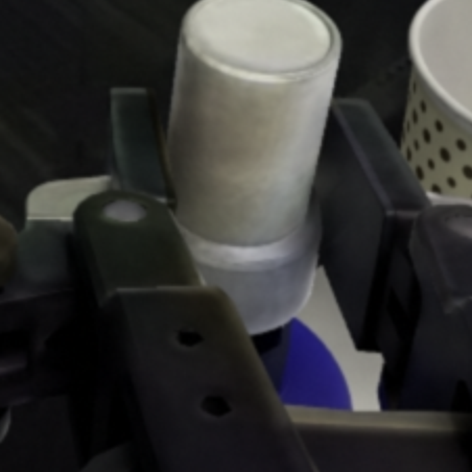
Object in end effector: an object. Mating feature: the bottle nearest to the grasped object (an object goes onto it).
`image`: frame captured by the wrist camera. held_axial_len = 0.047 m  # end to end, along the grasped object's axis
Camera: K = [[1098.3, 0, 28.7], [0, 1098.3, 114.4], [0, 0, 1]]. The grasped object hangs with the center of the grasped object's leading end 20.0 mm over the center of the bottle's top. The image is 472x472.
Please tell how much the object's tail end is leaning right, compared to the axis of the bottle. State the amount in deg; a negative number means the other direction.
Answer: +0.9
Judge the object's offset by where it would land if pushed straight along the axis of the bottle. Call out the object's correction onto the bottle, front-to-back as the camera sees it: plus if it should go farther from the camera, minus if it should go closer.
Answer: +7 mm
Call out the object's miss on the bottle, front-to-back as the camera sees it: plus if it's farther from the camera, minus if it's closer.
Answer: -7 mm
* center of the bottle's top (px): (228, 317)
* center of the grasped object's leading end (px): (221, 267)
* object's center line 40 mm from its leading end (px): (255, 70)
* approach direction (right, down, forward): [0.01, 0.77, 0.64]
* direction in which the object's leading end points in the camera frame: [-0.01, 0.77, 0.64]
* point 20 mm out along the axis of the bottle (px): (241, 238)
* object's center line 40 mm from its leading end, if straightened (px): (250, 69)
